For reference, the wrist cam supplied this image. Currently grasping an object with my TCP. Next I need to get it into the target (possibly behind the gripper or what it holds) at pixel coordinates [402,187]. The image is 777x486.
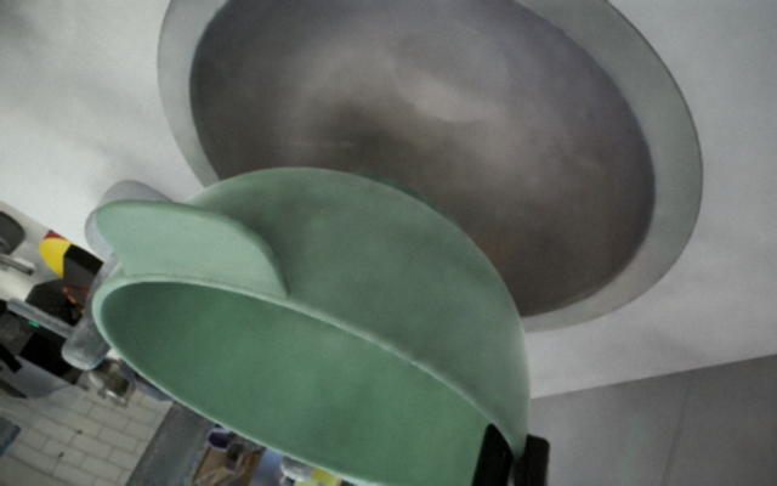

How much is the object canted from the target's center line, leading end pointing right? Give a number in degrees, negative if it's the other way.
-1

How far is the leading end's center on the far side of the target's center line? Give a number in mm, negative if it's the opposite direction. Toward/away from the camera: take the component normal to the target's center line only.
16

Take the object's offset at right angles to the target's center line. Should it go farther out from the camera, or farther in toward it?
Farther in toward the camera, 16 mm.

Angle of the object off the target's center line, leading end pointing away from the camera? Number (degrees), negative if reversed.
-1

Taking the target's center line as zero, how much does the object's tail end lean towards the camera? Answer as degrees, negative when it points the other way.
-1
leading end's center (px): [369, 246]
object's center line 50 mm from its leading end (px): [310, 389]
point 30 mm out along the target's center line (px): [369, 263]
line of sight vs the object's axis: 58°
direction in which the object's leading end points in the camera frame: [0.31, -0.78, 0.55]
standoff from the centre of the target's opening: 14 mm
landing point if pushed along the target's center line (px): [383, 214]
